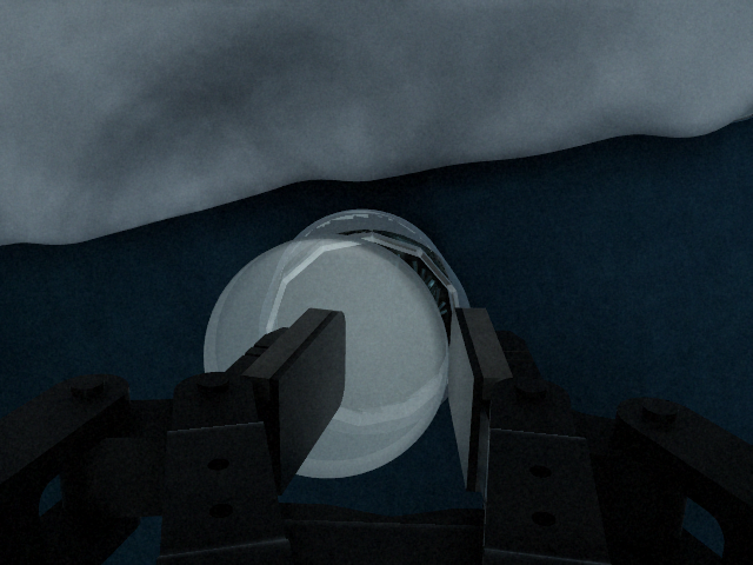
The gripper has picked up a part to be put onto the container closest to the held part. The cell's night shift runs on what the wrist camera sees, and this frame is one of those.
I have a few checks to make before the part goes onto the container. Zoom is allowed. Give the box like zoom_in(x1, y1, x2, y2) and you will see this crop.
zoom_in(110, 70, 580, 540)
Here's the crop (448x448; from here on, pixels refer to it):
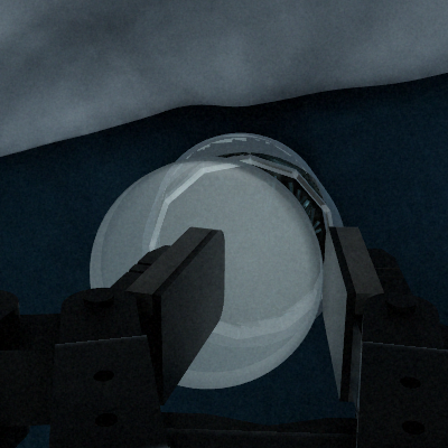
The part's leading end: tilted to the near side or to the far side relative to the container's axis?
far side
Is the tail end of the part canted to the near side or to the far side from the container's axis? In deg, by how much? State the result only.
near side, 7°
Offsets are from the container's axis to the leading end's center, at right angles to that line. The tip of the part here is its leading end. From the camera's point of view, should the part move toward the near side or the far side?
Toward the near side.
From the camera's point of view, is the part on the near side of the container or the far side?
The far side.
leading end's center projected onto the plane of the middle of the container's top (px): (210, 259)
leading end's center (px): (210, 266)
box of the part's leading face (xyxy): [101, 156, 320, 372]
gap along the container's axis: 5.2 mm
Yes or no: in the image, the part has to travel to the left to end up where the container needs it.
No
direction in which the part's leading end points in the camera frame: [0.02, -0.12, 0.99]
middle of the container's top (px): (244, 251)
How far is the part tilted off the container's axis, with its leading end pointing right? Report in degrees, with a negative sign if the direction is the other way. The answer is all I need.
4
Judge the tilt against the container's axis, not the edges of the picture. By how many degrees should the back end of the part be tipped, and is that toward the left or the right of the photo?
4°, toward the right.
